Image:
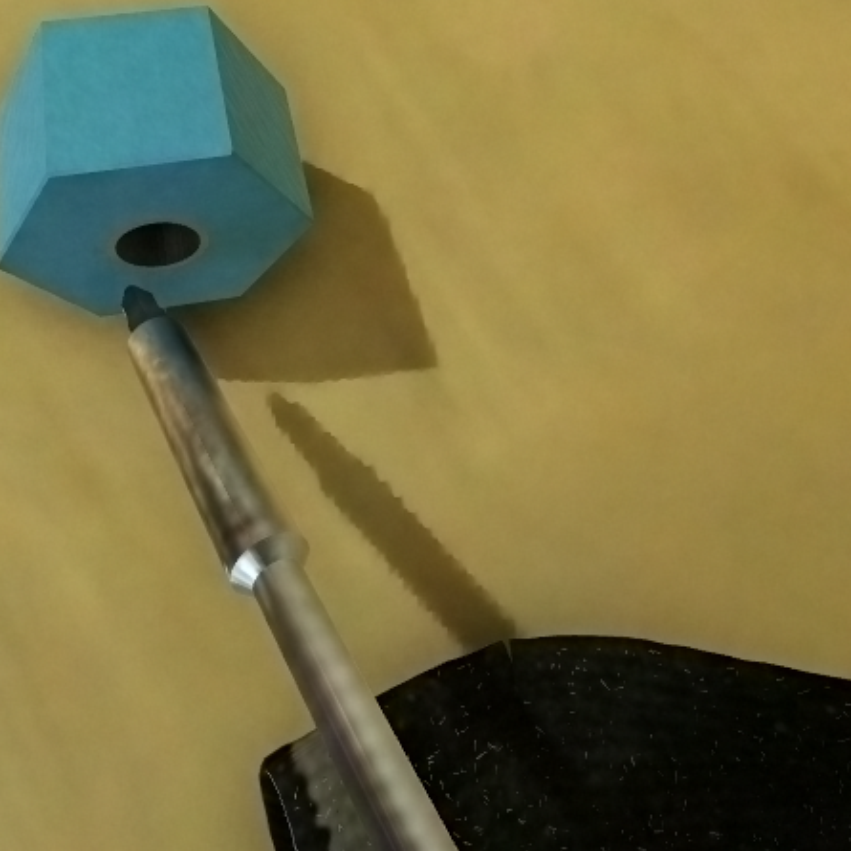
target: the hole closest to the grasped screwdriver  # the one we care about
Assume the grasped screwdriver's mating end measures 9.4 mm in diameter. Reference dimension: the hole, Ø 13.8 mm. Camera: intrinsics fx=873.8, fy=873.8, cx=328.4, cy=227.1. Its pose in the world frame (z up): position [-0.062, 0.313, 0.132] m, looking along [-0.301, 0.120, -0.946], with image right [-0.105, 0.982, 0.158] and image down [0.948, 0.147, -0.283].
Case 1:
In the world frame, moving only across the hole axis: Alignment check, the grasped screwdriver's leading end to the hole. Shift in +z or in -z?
+z

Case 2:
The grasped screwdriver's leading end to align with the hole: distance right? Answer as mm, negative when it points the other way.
+5.1

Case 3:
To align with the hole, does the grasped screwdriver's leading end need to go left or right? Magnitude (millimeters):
5.1 mm right

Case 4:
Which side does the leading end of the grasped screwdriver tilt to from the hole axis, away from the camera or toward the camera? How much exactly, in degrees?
28.3° away

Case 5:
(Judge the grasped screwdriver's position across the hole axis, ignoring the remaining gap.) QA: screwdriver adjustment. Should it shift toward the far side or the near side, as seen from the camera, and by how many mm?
Near side, 3.6 mm

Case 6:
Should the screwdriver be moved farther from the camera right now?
No

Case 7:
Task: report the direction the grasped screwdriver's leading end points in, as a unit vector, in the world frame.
[-0.62, -0.40, -0.68]

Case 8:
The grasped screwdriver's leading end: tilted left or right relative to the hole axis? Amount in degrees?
12.5° left

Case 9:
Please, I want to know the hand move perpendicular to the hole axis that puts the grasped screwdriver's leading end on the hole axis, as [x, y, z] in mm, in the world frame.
[-2.3, 4.8, 3.3]

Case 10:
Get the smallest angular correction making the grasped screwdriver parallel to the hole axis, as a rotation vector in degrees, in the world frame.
[-4, 28, -13]

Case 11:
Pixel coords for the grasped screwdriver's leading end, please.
[130, 290]

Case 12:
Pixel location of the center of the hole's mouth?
[158, 245]

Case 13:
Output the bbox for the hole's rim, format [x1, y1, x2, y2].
[115, 222, 200, 266]

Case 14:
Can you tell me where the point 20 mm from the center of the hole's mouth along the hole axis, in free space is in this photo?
[170, 356]

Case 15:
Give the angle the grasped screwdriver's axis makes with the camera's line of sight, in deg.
34.8

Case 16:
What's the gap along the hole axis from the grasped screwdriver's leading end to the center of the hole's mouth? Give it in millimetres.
5.8 mm

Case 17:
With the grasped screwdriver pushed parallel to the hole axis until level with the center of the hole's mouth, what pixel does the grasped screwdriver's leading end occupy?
[128, 259]
